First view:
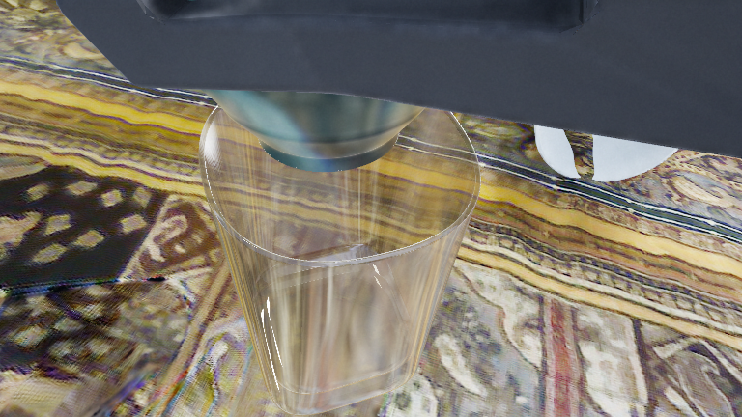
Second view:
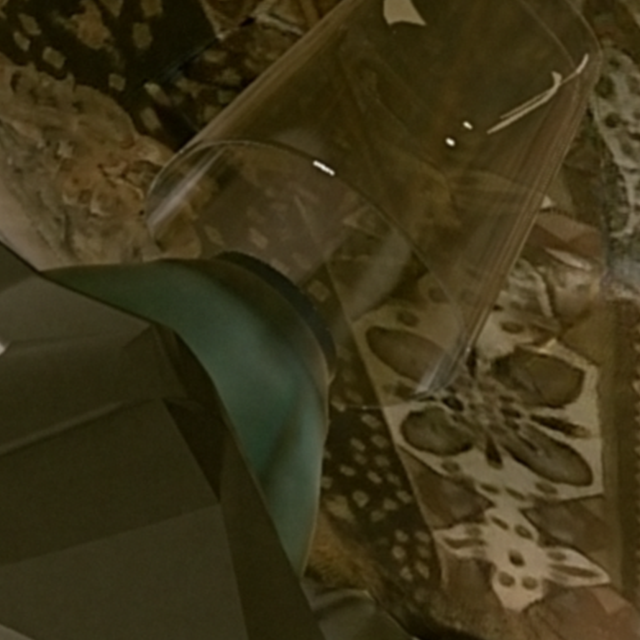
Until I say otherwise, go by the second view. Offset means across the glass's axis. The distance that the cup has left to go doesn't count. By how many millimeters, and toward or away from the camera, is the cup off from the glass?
3 mm away from the camera.
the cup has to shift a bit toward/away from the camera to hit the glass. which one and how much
toward, 3 mm
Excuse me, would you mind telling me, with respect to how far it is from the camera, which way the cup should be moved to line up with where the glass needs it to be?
Nearer the camera
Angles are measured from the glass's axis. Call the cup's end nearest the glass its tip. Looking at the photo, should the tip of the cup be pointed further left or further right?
It should be pointed further left.
